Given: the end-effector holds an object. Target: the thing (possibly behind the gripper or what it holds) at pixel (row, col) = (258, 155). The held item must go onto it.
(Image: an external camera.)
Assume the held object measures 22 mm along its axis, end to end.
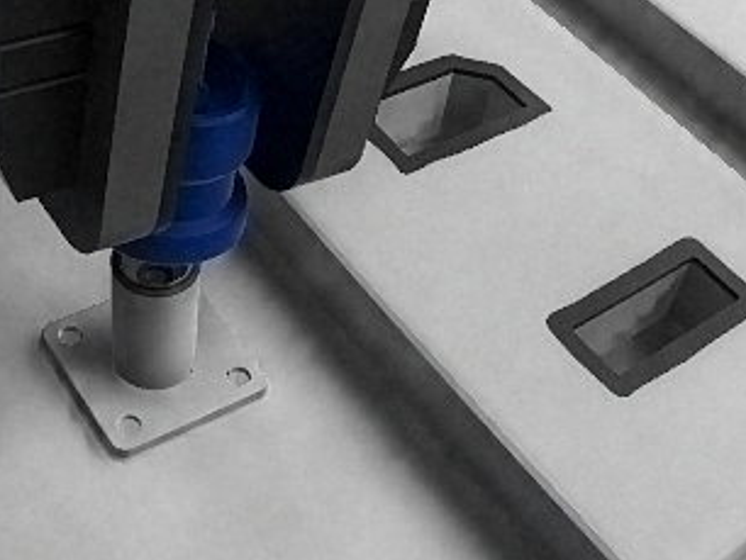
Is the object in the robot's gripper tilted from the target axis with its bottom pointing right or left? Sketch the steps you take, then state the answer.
Bottom at (163, 213)
10 mm back along its center line: (176, 123)
If it were straight, that would be at (167, 130)
The difference has a component of 8.8 px right
At about 11.95 px/mm, that's 8.8 / 11.95 = 0.7 mm
Its tail end leans asin(0.7 / 10) = 4° that way, so its bottom points left
Final answer: left

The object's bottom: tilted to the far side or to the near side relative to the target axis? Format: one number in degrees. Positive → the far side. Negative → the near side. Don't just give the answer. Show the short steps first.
If it were straight, the object would be seen about 44° from end-on
It's seen about 50° from end-on
Its tail end leans 50 - 44 = 6° to the far side, so its bottom points to the near side
Final answer: -6

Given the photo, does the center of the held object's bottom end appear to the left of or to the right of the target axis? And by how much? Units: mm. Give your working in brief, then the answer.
Bottom at (163, 213), target at (155, 258)
Gap along the axis ≈ 6.1 mm
Pushed straight on, it lands at (162, 258)
Its miss has a component of 6.3 px right
Scale that way ≈ 10.89 px/mm
Offset = 6.3 / 10.89 = 0.6 mm
Final answer: right, 0.6 mm

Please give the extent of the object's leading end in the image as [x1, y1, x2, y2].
[81, 162, 245, 269]

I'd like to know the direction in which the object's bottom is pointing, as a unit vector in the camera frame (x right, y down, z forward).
[-0.18, 0.86, 0.49]

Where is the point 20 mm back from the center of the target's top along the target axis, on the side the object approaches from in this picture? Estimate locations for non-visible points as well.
(161, 95)

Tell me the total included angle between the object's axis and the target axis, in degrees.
8°
